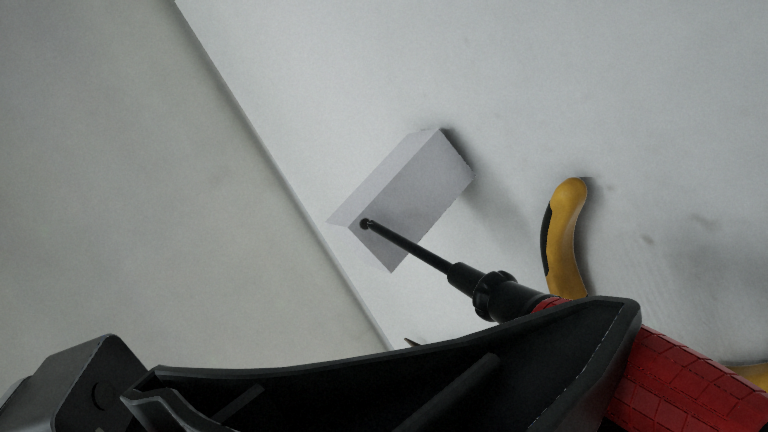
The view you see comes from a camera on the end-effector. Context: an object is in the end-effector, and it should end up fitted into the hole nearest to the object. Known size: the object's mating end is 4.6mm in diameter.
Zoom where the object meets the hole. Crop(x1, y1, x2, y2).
crop(310, 170, 410, 270)
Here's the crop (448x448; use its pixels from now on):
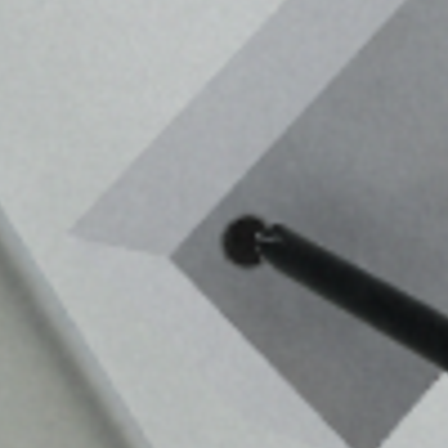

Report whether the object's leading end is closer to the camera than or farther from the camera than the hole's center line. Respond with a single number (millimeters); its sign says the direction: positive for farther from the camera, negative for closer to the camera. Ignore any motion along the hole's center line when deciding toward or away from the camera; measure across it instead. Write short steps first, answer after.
Leading end at (260, 236), hole at (247, 241)
Gap along the axis ≈ 10.3 mm
Pushed straight in, it lands at (222, 229)
Its miss has a component of 26.9 px closer to the camera
Scale that way ≈ 8.65 px/mm
Offset = 26.9 / 8.65 = 3.1 mm
So: -3.1

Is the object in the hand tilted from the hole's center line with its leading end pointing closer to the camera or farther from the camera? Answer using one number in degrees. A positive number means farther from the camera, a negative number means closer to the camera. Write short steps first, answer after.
Leading end at (260, 236)
30 mm back along its center line: (402, 318)
If it were straight, that would be at (390, 260)
The difference has a component of 25.7 px farther from the camera
At about 9.8 px/mm, that's 25.7 / 9.8 = 2.6 mm
Its tail end leans asin(2.6 / 30) = 5° that way, so its leading end points closer to the camera
So: -5

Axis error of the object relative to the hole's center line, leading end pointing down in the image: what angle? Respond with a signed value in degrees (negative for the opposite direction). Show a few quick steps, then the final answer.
Leading end at (260, 236)
30 mm back along its center line: (402, 318)
If it were straight, that would be at (390, 260)
The difference has a component of 55.5 px down in the image
At about 11.0 px/mm, that's 55.5 / 11.0 = 5.0 mm
Its tail end leans asin(5.0 / 30) = 10° that way, so its leading end points up in the image
So: -10
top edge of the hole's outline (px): (252, 216)
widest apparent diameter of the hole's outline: 51 px
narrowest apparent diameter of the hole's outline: 46 px
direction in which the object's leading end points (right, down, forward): [-0.46, -0.24, 0.86]
